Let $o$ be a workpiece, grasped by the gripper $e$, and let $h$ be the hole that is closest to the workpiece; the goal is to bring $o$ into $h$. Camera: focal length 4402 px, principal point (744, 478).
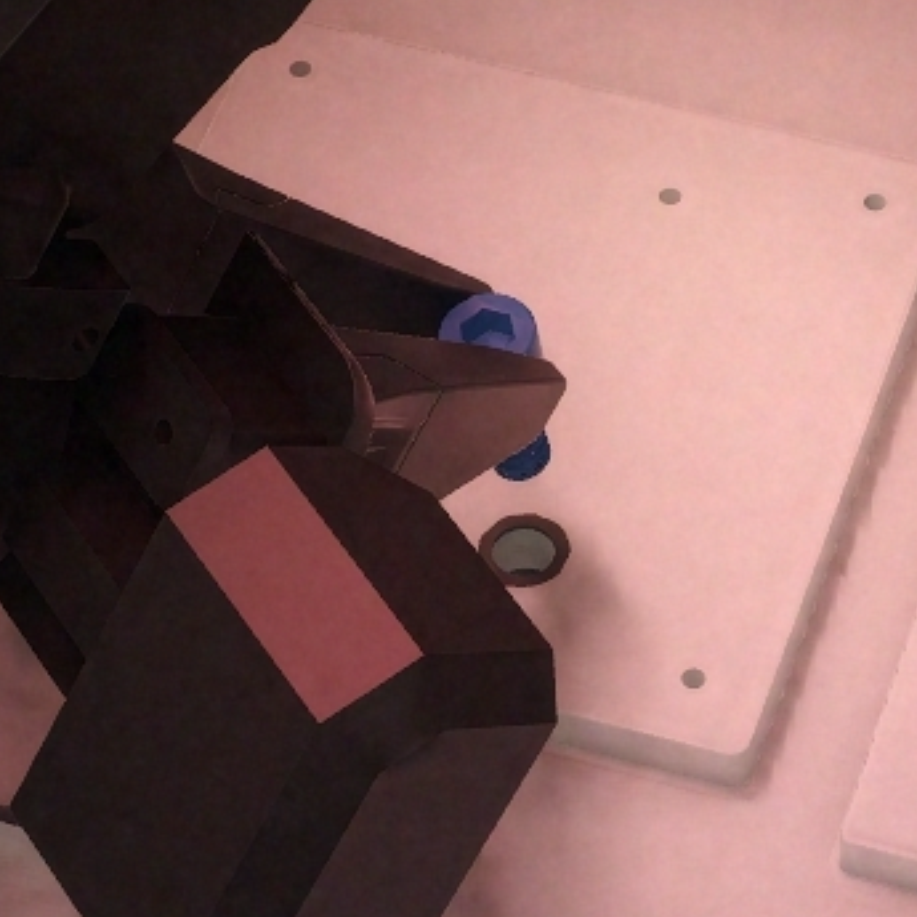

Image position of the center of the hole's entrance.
(523, 550)

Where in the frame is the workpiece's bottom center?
(521, 456)

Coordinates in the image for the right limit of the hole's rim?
(555, 548)

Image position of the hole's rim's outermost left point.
(491, 551)

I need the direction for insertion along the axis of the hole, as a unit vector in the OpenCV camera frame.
[-0.01, 0.62, 0.79]

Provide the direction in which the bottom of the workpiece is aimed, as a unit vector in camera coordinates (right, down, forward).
[0.12, 0.57, 0.81]

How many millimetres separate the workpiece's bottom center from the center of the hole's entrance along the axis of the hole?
19.9 mm

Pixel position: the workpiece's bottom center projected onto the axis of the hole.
(519, 460)

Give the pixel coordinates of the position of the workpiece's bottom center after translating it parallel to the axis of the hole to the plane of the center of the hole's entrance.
(525, 546)

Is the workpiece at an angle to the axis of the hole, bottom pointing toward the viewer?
No

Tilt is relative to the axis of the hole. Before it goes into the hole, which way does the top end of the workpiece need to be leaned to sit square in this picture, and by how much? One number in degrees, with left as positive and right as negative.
-8°

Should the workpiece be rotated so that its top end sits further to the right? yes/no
yes
